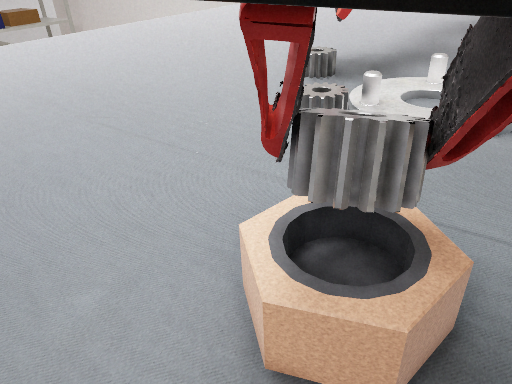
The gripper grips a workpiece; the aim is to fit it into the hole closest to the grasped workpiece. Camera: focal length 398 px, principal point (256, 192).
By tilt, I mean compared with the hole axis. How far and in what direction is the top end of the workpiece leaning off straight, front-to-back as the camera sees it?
16° away from the camera
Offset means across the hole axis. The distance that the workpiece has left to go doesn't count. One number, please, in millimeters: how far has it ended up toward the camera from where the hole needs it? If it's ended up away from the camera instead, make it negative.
-2.7 mm
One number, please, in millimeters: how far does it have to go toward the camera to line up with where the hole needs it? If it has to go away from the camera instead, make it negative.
+2.7 mm
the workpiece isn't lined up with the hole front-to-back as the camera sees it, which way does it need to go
forward, toward the camera
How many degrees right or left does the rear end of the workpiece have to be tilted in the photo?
2° left.
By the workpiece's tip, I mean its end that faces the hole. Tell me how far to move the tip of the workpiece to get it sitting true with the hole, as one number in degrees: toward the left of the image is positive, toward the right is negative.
-2°
